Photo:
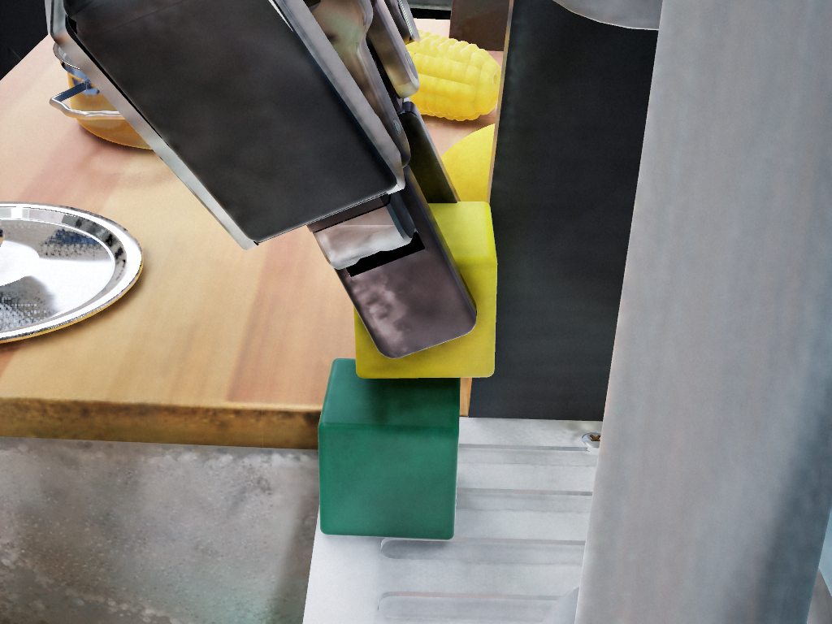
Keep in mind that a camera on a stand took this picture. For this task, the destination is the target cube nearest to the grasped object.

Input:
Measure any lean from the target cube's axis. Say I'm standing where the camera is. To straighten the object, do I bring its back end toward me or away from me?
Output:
Away
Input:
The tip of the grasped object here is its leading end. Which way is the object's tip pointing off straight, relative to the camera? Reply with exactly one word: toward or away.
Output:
away
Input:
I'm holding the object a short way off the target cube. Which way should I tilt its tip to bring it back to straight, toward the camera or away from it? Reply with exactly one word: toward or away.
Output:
toward
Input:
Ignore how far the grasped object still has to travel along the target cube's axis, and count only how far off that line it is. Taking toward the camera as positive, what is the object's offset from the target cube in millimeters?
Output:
-11.9 mm
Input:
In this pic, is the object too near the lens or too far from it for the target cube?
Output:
Too far
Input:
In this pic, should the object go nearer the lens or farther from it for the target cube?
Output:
Nearer
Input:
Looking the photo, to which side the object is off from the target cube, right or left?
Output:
Right
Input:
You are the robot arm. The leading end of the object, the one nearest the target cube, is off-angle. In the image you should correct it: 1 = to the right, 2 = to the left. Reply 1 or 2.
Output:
2
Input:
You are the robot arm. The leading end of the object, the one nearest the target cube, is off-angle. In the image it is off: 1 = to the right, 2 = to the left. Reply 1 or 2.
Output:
1
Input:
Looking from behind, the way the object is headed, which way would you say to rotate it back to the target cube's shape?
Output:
Clockwise.
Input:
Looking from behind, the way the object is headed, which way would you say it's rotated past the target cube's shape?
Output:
Counterclockwise.
